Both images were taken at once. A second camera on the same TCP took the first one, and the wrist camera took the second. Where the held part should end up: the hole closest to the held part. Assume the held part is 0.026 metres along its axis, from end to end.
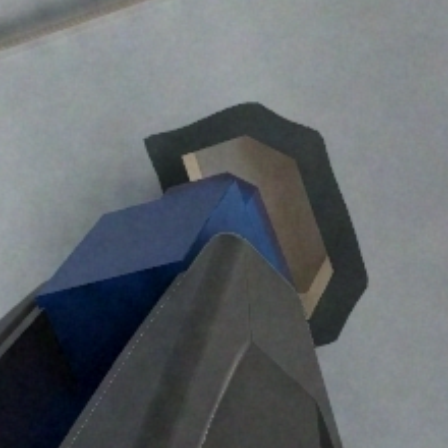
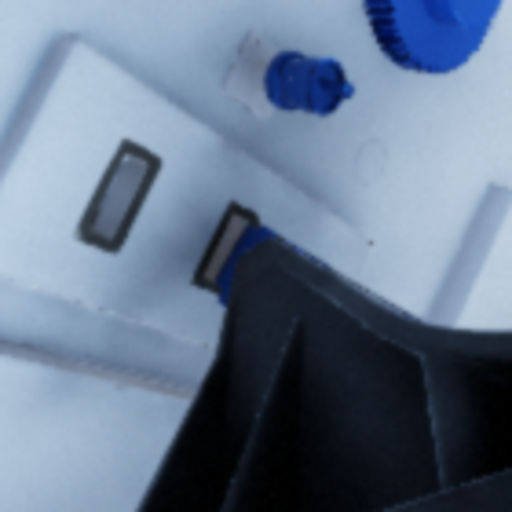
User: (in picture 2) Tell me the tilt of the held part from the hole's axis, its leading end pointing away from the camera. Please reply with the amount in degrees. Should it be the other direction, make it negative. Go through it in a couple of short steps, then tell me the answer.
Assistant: Leading end at (242, 258)
10 mm back along its center line: (258, 271)
If it were straight, that would be at (268, 270)
The difference has a component of 7.3 px nearer to the camera
At about 2.89 px/mm, that's 7.3 / 2.89 = 2.5 mm
Its rear end leans asin(2.5 / 10) = 14° that way, so its leading end points further from the camera
Answer: 14

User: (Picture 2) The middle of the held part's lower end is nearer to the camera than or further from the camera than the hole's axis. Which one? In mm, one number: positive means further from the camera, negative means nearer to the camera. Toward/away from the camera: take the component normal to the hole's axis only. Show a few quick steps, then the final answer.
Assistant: Leading end at (242, 258), hole at (230, 252)
Gap along the axis ≈ 7.3 mm
Pushed straight in, it lands at (224, 250)
Its miss has a component of 6.0 px nearer to the camera
Scale that way ≈ 2.85 px/mm
Offset = 6.0 / 2.85 = 2.1 mm
Answer: -2.1

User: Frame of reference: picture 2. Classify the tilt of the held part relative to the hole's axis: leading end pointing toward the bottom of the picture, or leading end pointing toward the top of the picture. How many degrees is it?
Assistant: up, 7°

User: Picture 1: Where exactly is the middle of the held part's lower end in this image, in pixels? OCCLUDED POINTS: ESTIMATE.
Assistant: (240, 261)

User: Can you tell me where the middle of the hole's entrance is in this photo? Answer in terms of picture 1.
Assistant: (263, 234)

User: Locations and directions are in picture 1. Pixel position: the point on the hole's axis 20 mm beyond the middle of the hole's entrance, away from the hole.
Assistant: (258, 283)

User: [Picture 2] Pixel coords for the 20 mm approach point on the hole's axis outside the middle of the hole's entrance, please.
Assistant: (281, 275)

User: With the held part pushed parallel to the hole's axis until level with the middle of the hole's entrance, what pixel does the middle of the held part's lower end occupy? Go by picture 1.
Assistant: (243, 244)

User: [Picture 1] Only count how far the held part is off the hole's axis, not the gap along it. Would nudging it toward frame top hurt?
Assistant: No

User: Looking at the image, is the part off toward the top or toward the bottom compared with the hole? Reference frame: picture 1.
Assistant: It's off toward the bottom of the image.
